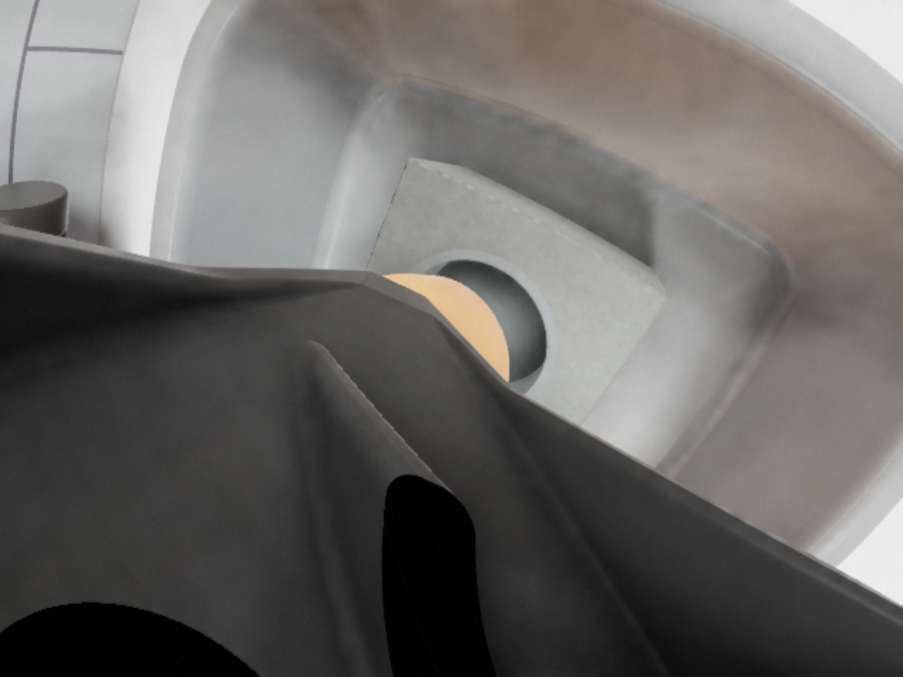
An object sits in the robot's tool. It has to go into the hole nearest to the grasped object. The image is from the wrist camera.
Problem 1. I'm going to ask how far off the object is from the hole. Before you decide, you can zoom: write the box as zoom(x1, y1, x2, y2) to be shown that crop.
zoom(320, 190, 610, 480)
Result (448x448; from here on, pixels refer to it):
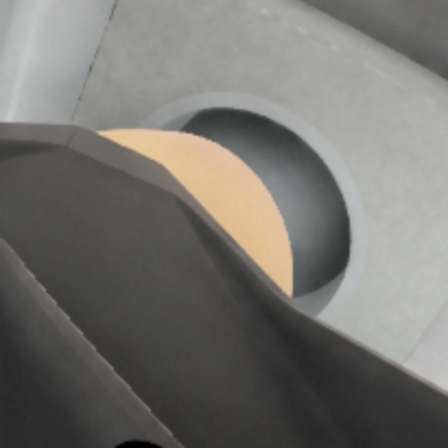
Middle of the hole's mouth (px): [227, 231]
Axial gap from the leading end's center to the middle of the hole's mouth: 1.26 cm
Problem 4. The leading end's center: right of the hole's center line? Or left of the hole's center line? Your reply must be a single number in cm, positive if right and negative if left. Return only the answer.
-0.42
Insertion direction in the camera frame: [0.37, -0.31, 0.88]
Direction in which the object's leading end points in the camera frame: [0.43, -0.11, 0.89]
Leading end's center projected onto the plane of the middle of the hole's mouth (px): [202, 236]
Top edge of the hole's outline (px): [228, 107]
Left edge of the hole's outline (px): [118, 217]
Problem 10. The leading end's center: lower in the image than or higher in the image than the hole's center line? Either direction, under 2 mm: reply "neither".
neither
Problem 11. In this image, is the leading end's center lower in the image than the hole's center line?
Yes
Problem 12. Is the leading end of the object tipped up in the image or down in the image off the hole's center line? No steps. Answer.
Down
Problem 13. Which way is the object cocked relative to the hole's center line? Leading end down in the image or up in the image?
Down
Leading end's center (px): [168, 265]
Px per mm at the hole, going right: 6.2
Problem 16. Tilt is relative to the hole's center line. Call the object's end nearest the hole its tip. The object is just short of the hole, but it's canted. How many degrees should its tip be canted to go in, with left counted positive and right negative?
+4°
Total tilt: 12°
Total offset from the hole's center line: 0.44 cm
